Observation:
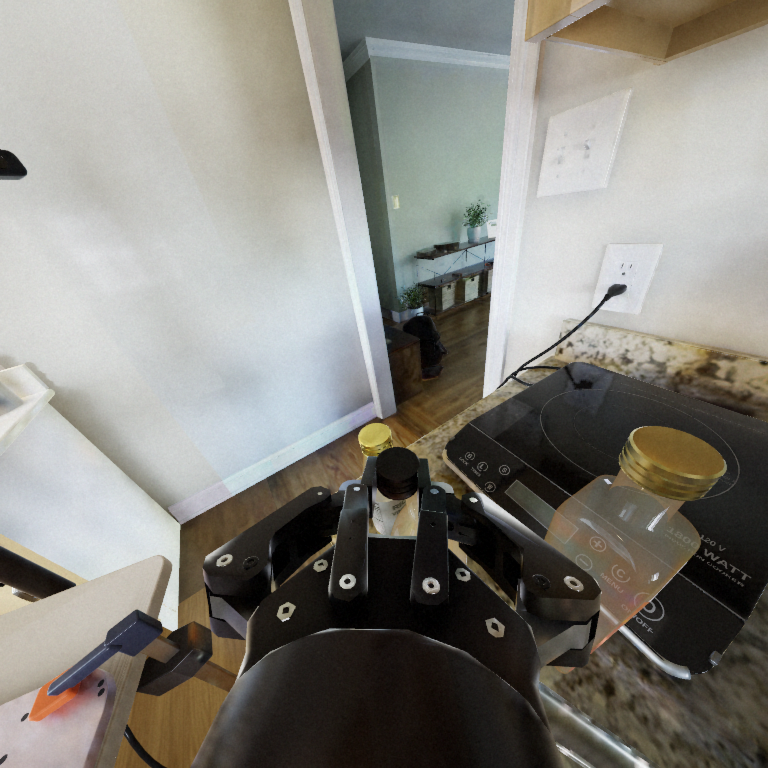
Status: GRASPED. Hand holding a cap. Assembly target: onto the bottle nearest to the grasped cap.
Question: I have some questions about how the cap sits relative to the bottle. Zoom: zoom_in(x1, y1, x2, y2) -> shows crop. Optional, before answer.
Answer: zoom_in(360, 430, 480, 550)
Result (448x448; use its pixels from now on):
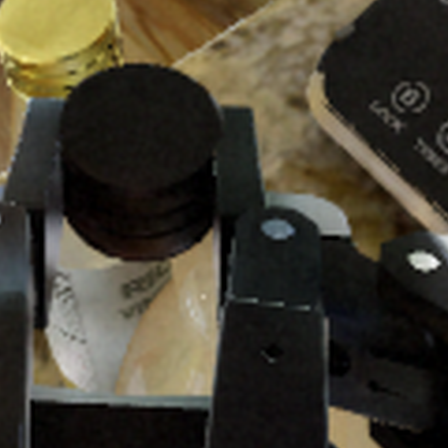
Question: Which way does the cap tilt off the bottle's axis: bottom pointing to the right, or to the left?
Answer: left
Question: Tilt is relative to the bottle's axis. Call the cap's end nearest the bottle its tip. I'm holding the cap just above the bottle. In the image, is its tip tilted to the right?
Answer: No
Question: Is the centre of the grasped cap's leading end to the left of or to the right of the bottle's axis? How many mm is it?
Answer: left, 16 mm
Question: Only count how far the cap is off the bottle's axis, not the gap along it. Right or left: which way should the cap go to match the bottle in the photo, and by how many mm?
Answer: Right, 16 mm
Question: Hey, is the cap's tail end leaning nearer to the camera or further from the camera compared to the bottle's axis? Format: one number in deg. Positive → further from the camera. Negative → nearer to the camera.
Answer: 1
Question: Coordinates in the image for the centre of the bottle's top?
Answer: [233, 254]
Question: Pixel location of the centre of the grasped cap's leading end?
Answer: [140, 189]
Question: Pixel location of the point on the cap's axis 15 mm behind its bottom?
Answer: [139, 134]
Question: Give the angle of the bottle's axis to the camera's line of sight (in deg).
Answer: 32°
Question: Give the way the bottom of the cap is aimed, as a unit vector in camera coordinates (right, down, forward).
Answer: [0.04, 0.84, 0.53]
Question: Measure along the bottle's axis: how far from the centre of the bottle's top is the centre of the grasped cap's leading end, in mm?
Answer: 24 mm
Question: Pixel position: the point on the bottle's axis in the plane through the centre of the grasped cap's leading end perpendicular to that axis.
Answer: [225, 176]
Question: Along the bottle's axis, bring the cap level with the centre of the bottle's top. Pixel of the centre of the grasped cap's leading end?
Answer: [154, 266]
